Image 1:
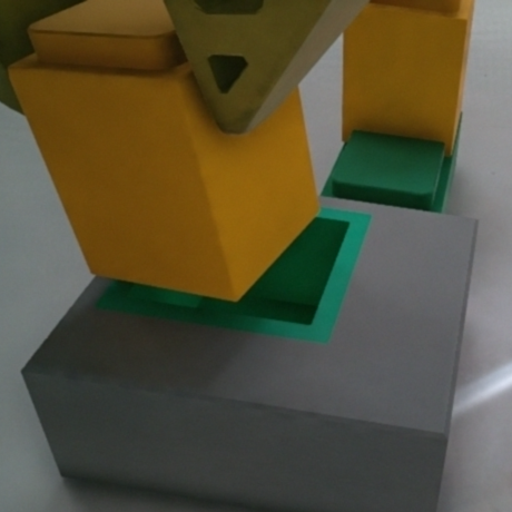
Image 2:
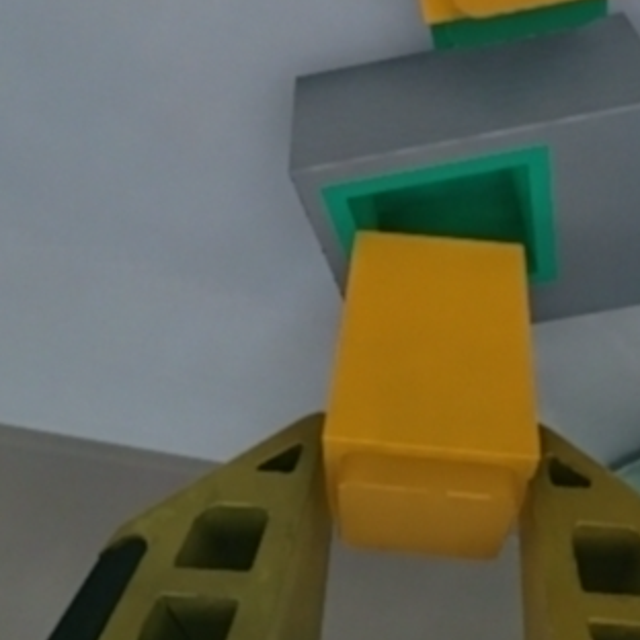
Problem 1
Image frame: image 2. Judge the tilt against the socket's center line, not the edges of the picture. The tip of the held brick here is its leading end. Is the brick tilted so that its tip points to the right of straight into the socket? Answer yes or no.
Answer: yes
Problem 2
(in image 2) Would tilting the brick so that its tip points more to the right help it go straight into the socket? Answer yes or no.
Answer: no
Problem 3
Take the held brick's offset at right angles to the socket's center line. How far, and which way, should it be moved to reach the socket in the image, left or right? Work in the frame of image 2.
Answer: 5 mm right
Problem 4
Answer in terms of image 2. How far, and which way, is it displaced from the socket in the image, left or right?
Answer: 5 mm left
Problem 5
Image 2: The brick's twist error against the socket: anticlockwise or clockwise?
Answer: The twist error is clockwise.
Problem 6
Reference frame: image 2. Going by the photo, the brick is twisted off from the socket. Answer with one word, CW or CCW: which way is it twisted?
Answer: CW
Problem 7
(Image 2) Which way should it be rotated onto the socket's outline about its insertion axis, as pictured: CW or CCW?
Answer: CCW
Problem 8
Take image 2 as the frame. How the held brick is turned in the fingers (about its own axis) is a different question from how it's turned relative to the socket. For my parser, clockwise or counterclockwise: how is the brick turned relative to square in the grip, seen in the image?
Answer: clockwise
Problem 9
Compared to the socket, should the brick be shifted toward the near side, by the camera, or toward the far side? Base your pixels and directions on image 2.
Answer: Toward the near side, 6 mm.
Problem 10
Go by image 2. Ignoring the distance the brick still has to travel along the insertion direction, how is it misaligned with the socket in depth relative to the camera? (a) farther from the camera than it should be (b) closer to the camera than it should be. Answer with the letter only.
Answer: a
